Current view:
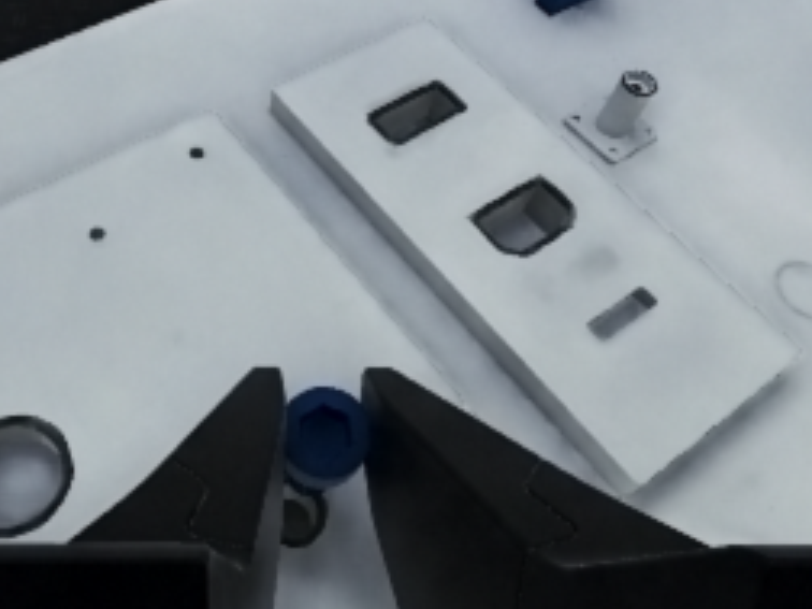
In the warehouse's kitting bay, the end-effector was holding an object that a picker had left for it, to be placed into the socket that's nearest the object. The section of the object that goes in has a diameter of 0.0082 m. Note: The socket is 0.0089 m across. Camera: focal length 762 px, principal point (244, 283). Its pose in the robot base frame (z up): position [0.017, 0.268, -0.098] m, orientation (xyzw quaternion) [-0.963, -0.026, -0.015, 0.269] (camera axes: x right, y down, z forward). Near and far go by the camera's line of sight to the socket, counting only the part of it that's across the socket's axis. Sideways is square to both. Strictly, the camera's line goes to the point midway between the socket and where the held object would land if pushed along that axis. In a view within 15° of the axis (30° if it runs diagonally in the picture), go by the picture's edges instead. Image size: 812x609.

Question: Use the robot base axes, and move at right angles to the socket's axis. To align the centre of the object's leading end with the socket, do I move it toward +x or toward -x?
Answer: -x
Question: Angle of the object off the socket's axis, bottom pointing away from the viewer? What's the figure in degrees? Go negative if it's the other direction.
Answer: 6.4
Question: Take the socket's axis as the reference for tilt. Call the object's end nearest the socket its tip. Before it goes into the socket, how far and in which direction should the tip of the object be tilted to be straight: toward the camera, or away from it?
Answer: 6.4° toward the camera
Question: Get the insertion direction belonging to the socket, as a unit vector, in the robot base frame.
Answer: [0.00, 0.00, -1.00]
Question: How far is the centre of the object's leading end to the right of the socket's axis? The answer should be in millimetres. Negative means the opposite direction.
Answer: 0.5
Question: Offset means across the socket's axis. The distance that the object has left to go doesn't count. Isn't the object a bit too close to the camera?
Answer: No
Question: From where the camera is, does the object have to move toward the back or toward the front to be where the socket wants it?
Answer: front
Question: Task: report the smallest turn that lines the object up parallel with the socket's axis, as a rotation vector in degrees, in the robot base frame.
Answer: [-6, 2, 0]
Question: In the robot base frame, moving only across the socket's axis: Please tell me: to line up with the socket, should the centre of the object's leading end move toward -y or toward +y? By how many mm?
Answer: -y, 4.8 mm
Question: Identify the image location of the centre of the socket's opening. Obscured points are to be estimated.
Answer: (291, 509)
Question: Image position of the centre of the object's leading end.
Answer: (308, 471)
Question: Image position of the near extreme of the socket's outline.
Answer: (282, 534)
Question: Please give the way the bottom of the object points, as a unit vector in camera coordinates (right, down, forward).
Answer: [-0.01, 0.42, 0.91]
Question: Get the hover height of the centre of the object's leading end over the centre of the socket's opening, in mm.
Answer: 6.3 mm
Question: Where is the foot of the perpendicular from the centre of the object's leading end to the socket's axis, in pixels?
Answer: (295, 499)
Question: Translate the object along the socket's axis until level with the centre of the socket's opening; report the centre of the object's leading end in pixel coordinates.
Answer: (304, 482)
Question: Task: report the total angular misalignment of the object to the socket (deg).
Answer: 6.5°
